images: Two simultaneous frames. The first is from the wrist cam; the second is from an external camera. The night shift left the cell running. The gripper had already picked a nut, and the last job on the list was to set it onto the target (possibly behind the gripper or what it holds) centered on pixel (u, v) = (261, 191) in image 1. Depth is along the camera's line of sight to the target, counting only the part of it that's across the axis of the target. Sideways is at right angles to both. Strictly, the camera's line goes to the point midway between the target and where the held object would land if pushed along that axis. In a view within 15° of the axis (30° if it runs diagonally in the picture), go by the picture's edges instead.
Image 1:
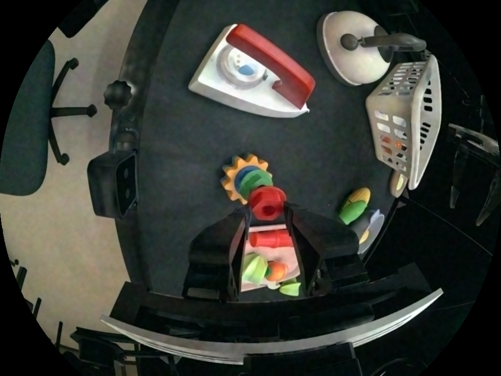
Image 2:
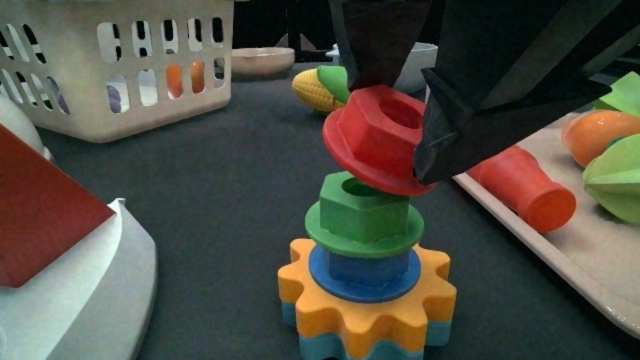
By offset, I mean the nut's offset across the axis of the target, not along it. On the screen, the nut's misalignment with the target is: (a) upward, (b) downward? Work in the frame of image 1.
(b) downward
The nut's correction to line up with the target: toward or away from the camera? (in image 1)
Toward
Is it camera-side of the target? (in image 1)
No.
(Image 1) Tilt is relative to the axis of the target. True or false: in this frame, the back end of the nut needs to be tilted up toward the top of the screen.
True
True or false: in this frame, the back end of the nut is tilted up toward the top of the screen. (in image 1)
False
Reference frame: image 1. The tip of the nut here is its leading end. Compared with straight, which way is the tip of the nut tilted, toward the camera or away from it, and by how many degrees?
Away from the camera, 5°
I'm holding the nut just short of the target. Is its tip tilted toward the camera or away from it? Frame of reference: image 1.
Away from the camera.
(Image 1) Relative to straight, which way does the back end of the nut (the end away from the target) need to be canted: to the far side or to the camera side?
Far side
